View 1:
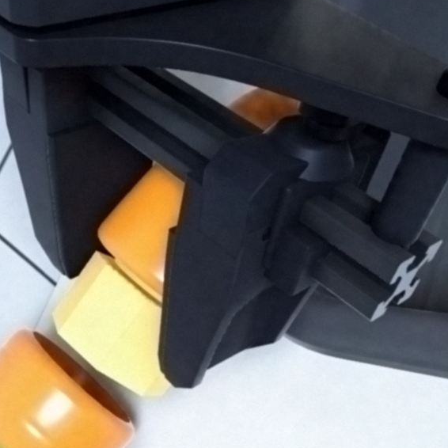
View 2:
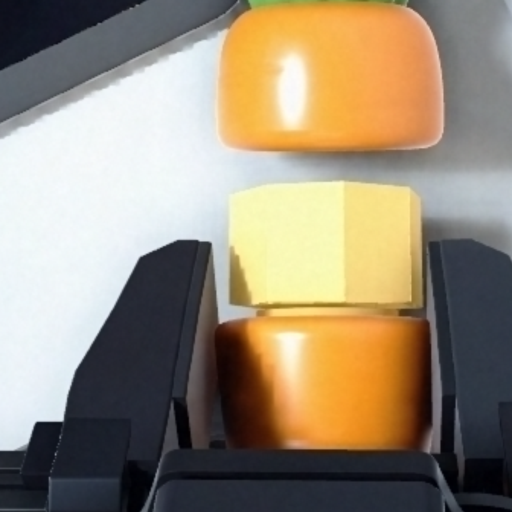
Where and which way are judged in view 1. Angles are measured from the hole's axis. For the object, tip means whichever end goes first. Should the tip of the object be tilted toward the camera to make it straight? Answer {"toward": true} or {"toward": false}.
{"toward": true}
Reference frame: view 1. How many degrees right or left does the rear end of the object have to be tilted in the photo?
7° right.
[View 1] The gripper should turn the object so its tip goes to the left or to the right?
So the tip goes to the left.
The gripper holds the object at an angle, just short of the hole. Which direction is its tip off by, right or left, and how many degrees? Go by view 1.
Right, 7 degrees
